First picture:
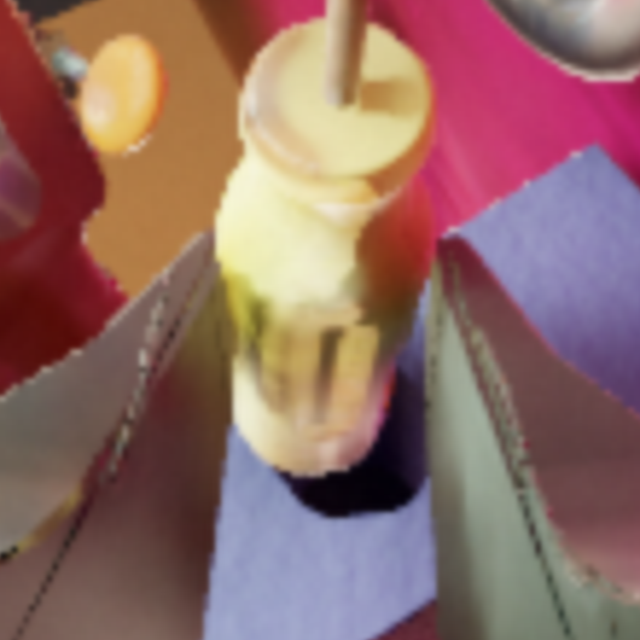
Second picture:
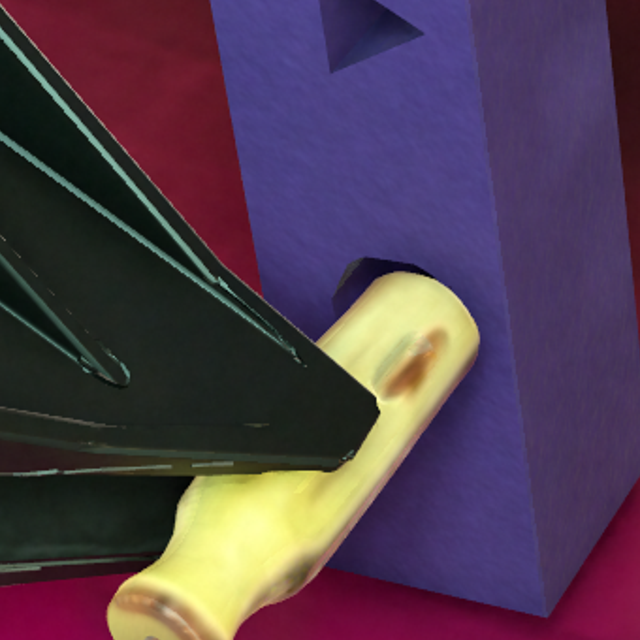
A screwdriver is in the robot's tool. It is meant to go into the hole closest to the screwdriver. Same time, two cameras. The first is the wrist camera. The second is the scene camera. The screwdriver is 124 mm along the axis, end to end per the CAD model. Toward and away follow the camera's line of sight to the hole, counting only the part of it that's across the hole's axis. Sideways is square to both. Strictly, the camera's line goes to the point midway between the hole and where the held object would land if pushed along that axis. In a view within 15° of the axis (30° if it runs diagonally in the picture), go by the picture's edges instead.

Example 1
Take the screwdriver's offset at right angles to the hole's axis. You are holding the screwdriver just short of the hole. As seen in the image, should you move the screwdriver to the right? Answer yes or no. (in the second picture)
No
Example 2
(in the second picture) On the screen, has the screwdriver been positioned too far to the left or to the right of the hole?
It has been positioned too far to the right.
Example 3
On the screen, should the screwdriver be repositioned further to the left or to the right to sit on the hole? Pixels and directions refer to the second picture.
It should be repositioned further to the left.
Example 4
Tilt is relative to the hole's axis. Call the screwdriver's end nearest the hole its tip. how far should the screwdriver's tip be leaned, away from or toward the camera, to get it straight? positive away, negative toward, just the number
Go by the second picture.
+5°
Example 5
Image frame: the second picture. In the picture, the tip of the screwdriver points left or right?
right
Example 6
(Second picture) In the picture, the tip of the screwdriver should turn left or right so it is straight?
left
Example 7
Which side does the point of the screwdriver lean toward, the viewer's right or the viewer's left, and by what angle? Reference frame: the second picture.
The viewer's right, 2°
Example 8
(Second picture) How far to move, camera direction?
5.2 mm away from the camera.
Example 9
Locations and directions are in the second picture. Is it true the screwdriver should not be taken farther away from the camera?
No
